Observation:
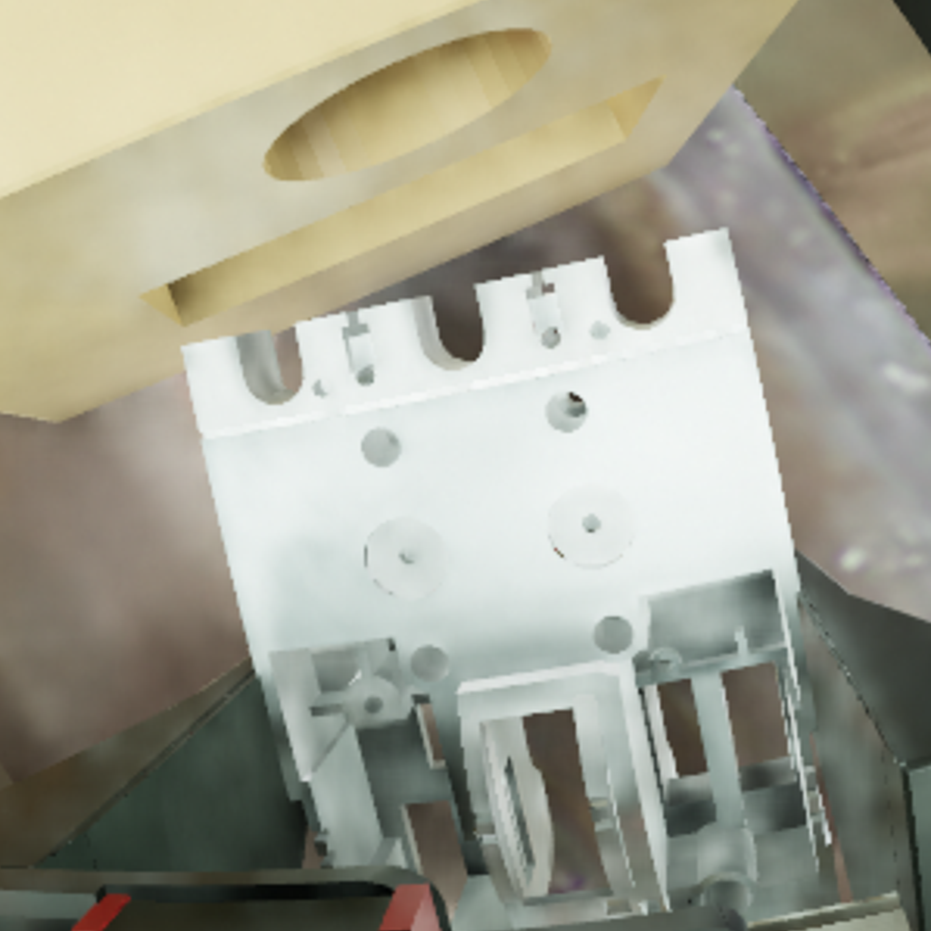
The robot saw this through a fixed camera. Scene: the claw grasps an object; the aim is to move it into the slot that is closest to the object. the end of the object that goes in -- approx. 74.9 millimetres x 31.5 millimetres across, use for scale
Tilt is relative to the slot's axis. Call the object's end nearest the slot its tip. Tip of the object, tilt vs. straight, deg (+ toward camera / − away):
7°

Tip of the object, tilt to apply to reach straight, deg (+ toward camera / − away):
-7°

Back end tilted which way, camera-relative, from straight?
Away from the camera.

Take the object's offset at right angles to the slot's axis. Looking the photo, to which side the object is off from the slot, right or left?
Right

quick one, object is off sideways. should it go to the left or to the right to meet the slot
to the left

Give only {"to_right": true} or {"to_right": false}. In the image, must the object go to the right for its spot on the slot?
{"to_right": false}

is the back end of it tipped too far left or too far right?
left

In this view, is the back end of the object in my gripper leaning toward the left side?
Yes
